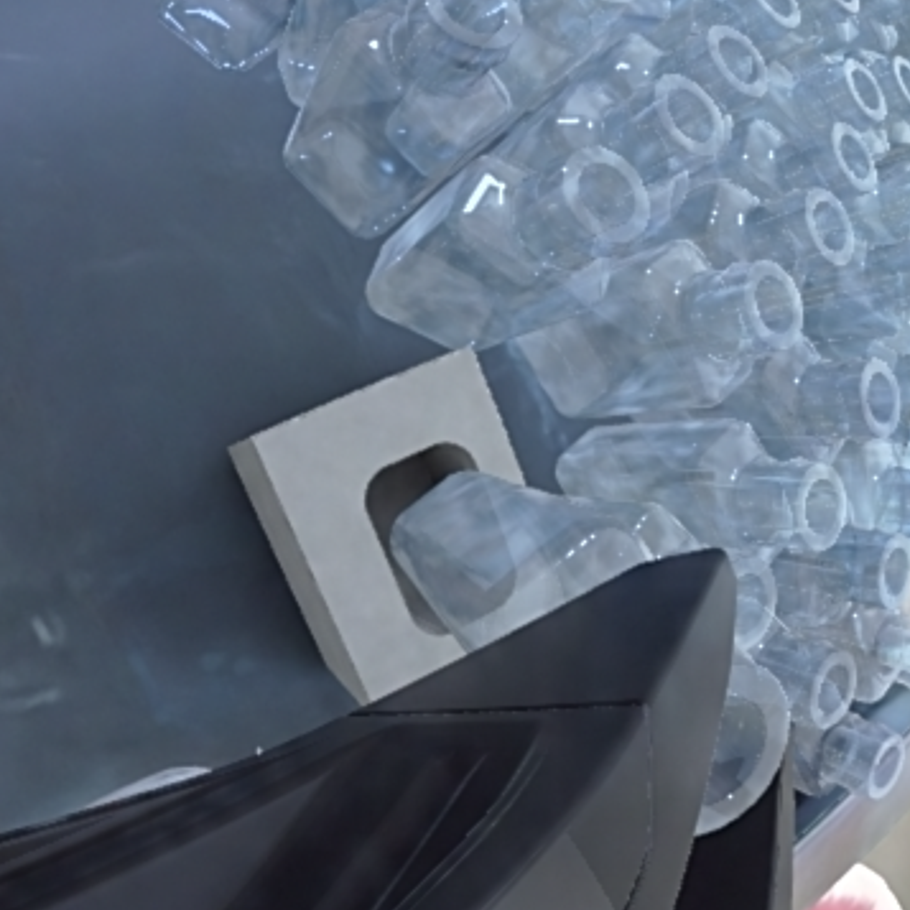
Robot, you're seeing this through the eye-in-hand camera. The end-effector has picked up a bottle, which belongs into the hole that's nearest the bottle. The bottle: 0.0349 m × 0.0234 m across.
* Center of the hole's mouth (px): (444, 540)
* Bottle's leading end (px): (474, 563)
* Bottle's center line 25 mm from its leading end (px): (518, 597)
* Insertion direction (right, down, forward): [-0.24, -0.15, 0.96]
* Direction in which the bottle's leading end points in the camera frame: [-0.11, -0.24, 0.96]
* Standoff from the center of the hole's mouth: 5.2 mm
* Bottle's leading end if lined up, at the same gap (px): (454, 542)
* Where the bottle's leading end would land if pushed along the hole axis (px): (463, 560)

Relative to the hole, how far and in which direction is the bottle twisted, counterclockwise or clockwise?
It's twisted 14.6° counterclockwise.

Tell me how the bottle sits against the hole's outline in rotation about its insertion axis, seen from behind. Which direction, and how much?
Counterclockwise, 14.6 degrees

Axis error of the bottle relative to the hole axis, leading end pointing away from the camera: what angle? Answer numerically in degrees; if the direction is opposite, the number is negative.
6.2

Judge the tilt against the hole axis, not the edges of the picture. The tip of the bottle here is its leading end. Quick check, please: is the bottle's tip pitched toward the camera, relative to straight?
No

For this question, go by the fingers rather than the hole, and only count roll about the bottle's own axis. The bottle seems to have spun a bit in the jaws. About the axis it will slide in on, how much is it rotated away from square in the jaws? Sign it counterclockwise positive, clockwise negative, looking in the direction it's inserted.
3.9°

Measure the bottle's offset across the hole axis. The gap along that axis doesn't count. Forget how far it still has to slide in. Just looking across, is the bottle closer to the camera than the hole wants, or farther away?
farther away

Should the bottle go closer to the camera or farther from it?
Closer

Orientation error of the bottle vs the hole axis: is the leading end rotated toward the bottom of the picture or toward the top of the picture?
Up
